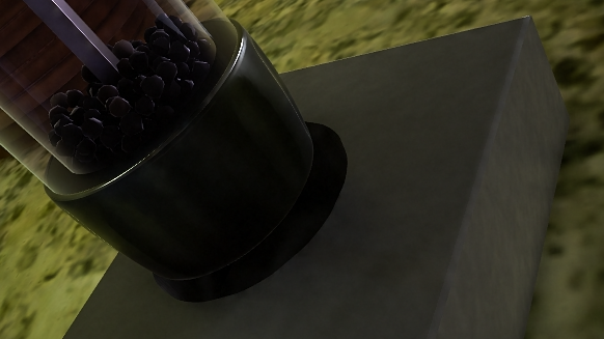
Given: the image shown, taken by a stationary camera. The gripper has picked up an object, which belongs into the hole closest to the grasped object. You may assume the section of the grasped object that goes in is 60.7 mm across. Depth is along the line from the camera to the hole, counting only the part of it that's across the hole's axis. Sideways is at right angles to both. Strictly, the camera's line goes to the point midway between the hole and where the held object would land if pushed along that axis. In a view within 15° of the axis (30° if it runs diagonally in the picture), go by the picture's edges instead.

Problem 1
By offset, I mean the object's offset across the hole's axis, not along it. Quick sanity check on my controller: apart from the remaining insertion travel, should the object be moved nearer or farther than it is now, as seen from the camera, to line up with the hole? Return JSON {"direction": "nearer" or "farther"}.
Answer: {"direction": "nearer"}

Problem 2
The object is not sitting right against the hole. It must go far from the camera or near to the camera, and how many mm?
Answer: Near to the camera, by 1.8 mm.

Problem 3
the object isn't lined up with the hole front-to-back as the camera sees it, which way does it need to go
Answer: forward, toward the camera

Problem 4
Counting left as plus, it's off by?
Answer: 1.9 mm

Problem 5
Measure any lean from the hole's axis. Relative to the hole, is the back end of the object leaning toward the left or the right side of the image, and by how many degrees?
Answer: Toward the left side, 2 degrees

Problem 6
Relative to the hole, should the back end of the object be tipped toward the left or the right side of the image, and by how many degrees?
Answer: Toward the right side, 2 degrees

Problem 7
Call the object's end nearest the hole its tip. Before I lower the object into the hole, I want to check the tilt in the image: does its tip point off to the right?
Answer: Yes
